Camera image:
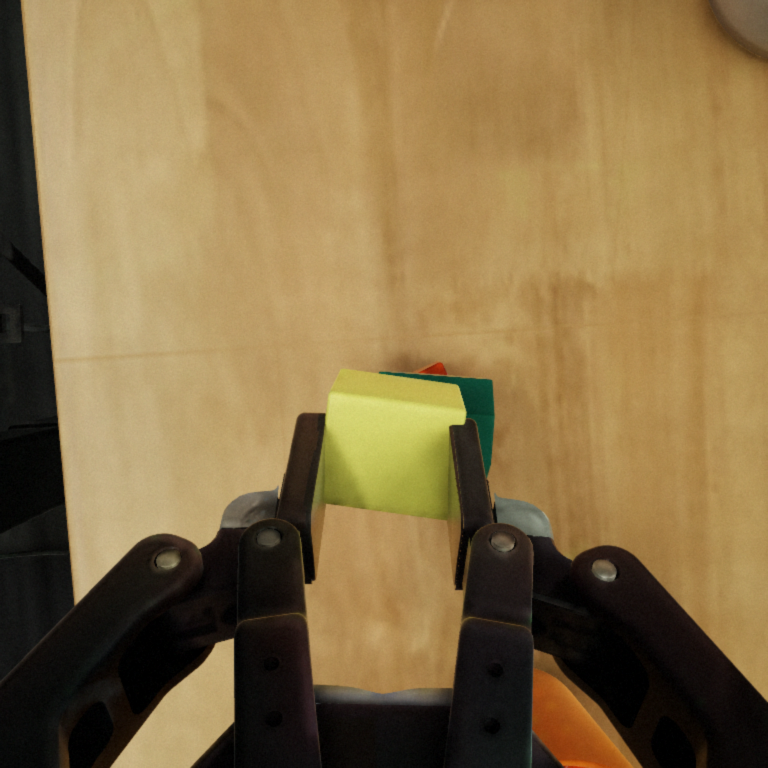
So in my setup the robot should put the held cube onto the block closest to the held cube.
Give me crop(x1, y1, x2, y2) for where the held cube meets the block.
crop(250, 250, 550, 550)
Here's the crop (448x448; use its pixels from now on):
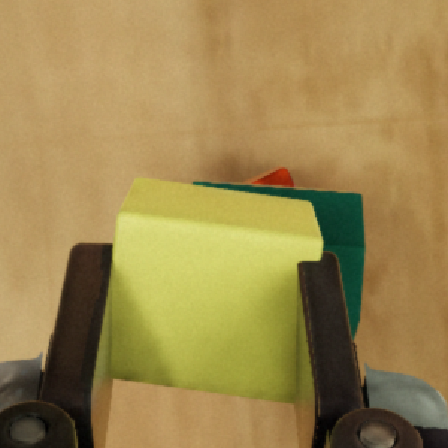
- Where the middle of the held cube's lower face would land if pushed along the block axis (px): [213, 255]

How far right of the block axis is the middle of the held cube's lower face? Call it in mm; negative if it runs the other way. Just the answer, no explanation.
-12.9

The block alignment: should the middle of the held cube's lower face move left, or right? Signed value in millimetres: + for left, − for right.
-12.9
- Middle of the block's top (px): [274, 278]

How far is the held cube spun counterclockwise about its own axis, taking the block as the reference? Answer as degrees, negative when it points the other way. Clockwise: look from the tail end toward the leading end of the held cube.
-3

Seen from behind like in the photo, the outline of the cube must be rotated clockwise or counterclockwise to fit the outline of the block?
counterclockwise
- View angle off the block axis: 8°
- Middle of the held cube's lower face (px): [212, 266]
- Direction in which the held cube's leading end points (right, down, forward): [0.01, -0.08, 1.00]

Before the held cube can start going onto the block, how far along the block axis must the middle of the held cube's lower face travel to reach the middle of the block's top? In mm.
Can't tell exactly when looking along the axis: probably 10 to 33 mm. A side view would help.

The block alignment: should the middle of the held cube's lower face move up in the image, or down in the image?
Down

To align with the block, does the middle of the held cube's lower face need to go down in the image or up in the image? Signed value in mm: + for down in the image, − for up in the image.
5.0

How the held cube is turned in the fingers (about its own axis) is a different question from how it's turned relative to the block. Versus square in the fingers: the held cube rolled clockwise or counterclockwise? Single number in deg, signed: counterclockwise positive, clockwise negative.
-7
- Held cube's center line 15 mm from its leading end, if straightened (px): [212, 275]
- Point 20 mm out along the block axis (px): [279, 291]

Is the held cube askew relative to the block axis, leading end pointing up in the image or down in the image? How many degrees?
Up, 2°

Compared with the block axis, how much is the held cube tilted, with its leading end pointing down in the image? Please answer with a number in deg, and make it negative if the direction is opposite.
-2
